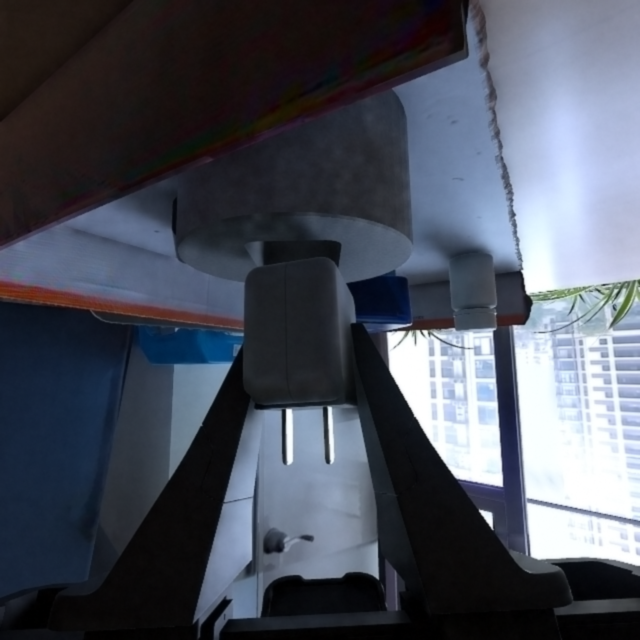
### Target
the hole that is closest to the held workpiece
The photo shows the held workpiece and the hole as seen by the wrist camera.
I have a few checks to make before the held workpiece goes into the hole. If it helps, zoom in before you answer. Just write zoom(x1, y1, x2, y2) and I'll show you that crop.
zoom(150, 130, 480, 460)
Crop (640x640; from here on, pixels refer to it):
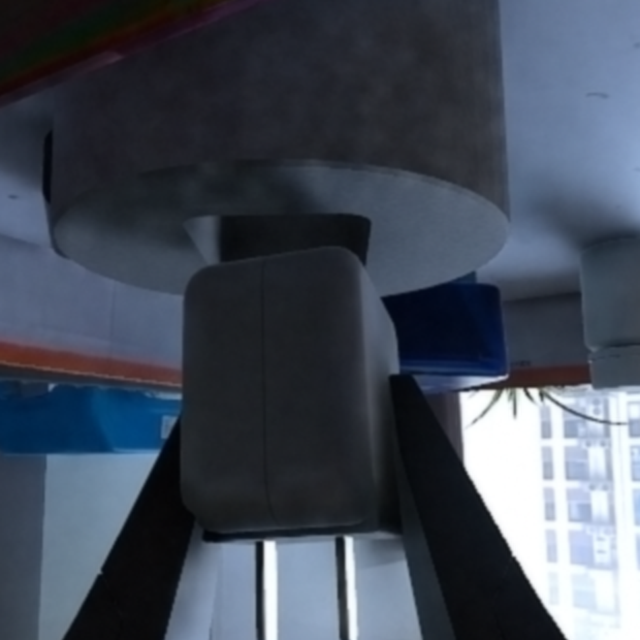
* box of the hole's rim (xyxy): [176, 212, 373, 286]
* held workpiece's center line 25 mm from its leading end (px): (305, 429)
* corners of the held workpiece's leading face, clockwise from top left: (189, 260), (348, 234), (389, 314), (265, 330)
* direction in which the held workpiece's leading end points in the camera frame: [-0.04, -0.96, 0.28]
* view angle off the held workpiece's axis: 67.4°
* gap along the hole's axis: 8.4 mm
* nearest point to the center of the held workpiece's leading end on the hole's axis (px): (285, 299)
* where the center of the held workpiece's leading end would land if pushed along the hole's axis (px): (300, 243)
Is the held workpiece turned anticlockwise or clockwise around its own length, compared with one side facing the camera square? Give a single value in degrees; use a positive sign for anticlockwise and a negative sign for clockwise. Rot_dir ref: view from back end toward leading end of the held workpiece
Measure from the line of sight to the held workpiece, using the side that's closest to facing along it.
+16.1
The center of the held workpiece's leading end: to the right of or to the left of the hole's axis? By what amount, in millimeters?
2.7 mm right
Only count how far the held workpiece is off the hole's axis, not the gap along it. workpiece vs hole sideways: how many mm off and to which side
2.7 mm, right
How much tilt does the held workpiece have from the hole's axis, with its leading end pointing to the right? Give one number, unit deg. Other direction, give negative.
-1.2
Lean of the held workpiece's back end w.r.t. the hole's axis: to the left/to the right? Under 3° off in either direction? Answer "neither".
neither
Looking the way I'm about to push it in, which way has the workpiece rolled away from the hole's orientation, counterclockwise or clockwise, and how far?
Counterclockwise, 13.7°.
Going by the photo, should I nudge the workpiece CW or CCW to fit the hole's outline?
Nudge it 13.7° CW.
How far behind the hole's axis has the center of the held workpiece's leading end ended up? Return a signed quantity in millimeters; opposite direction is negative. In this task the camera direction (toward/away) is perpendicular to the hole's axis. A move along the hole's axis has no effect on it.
-7.2
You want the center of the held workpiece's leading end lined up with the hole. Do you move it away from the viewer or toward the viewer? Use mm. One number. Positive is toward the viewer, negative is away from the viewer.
-7.2
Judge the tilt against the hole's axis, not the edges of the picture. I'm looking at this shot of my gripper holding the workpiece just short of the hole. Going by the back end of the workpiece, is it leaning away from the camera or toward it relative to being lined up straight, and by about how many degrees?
Toward the camera, 8.8°
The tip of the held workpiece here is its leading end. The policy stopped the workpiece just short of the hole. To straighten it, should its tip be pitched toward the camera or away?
Its tip should be pitched toward the camera.
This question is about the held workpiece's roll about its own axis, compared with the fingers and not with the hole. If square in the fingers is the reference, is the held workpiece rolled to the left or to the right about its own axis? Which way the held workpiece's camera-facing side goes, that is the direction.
left
